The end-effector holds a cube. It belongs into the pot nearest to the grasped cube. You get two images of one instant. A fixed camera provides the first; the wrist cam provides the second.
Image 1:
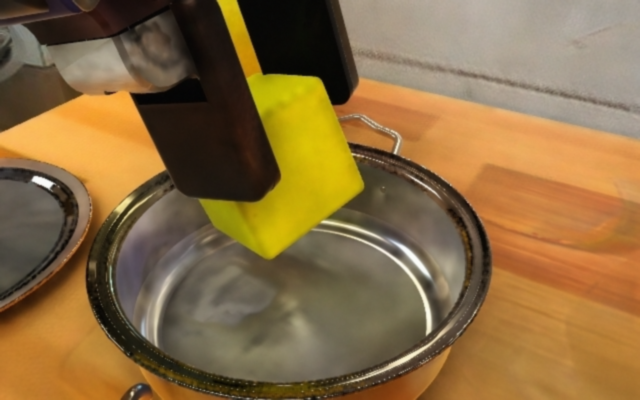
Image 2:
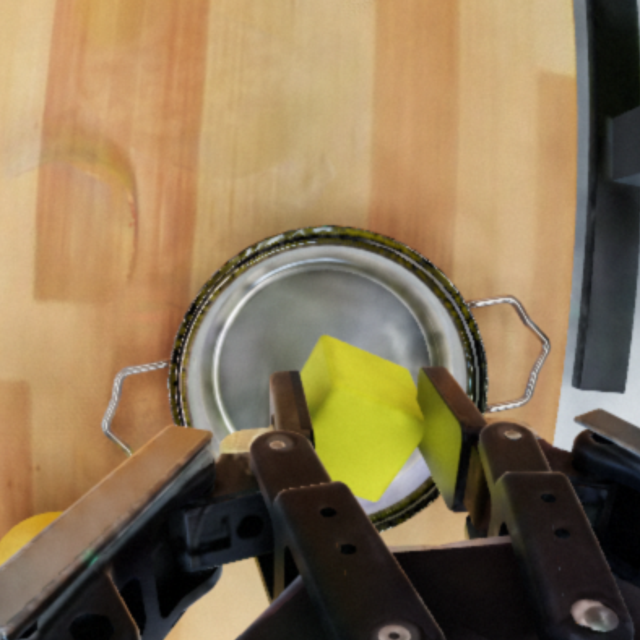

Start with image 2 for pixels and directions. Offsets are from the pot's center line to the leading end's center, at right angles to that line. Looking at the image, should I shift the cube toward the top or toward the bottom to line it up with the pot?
Shift it toward the bottom of the image.
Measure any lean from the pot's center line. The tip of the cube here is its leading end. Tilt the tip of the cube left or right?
Right
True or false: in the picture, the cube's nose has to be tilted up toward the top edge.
False
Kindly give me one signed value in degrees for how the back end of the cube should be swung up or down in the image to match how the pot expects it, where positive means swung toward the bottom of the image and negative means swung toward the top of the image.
-21.1°
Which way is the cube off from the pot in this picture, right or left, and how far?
Right, 3.6 mm
